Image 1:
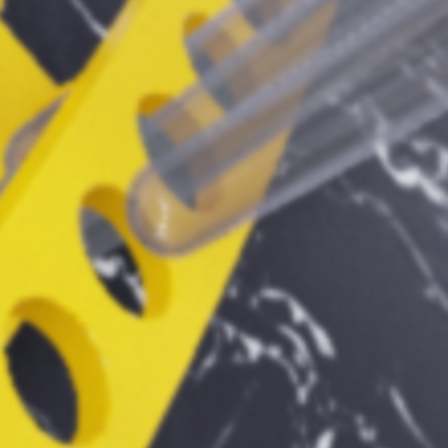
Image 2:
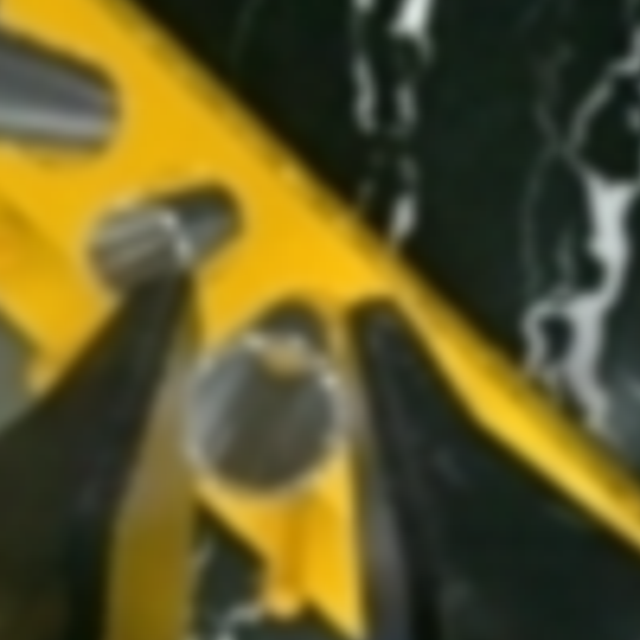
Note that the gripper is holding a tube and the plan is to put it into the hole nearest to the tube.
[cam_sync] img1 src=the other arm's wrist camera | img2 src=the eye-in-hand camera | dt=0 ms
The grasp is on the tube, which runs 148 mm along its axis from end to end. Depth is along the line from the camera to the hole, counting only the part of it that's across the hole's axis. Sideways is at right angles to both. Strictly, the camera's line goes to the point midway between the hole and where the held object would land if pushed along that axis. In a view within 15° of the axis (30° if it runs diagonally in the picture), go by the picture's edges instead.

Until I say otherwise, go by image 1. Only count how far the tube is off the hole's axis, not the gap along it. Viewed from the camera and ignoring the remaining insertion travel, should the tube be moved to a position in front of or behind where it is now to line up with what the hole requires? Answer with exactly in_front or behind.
in_front
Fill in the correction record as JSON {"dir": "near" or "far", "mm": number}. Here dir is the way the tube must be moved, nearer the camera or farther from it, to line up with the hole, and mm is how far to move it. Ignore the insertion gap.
{"dir": "near", "mm": 2.9}
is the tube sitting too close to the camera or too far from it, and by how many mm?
too far from the camera, 2.9 mm
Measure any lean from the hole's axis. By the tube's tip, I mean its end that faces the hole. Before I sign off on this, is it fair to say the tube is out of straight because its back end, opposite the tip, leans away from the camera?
Yes
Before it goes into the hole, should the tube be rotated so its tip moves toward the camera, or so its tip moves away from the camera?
It should be rotated so its tip moves away from the camera.
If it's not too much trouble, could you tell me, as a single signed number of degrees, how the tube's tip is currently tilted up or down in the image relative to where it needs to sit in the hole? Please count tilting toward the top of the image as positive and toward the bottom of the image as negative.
+4°
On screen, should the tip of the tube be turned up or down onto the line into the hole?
down
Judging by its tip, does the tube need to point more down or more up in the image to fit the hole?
down
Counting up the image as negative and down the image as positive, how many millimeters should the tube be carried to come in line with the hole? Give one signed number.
+2.3 mm
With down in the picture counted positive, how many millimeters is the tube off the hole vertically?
-2.3 mm
